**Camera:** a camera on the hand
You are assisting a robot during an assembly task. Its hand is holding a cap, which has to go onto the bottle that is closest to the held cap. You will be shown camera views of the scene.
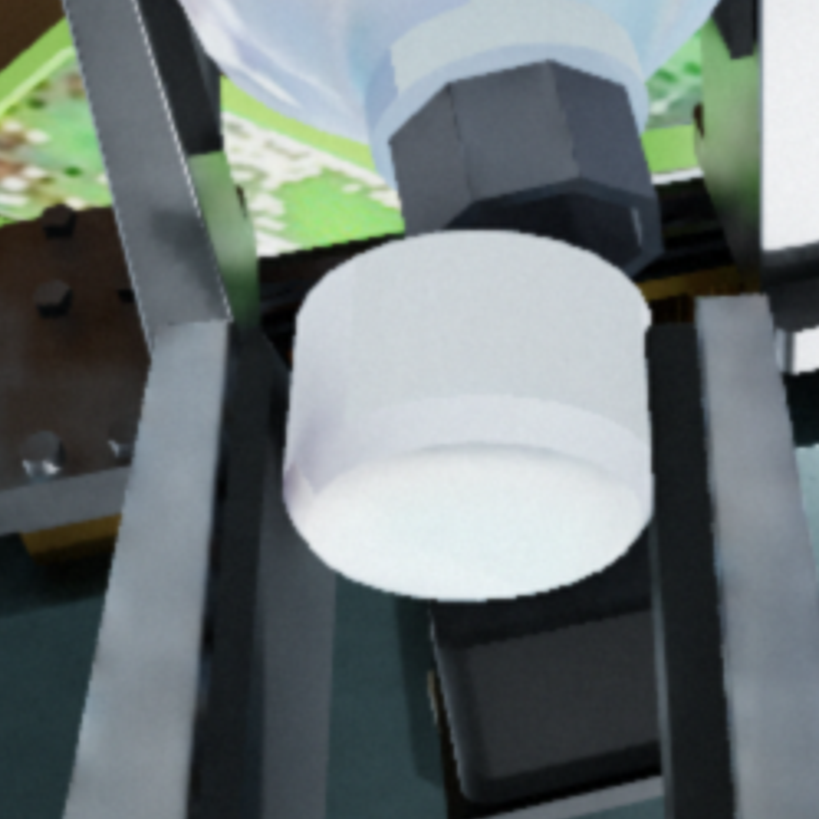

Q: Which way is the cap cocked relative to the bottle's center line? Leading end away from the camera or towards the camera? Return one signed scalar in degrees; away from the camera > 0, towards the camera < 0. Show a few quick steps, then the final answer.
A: If it were straight, the cap would be seen about 61° from end-on
It's seen about 56° from end-on
Its rear end leans 61 - 56 = 5° towards the camera, so its leading end points away from the camera
Answer: +5
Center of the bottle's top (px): [540, 254]
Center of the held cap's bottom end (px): [476, 336]
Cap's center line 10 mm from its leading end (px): [475, 480]
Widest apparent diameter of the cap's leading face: 355 px
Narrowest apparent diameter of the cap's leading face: 196 px
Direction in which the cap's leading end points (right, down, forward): [-0.08, -0.76, 0.64]
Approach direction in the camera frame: [-0.24, -0.80, 0.55]
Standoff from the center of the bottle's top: 5.1 mm
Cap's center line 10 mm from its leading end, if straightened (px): [505, 483]
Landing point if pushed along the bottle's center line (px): [462, 267]
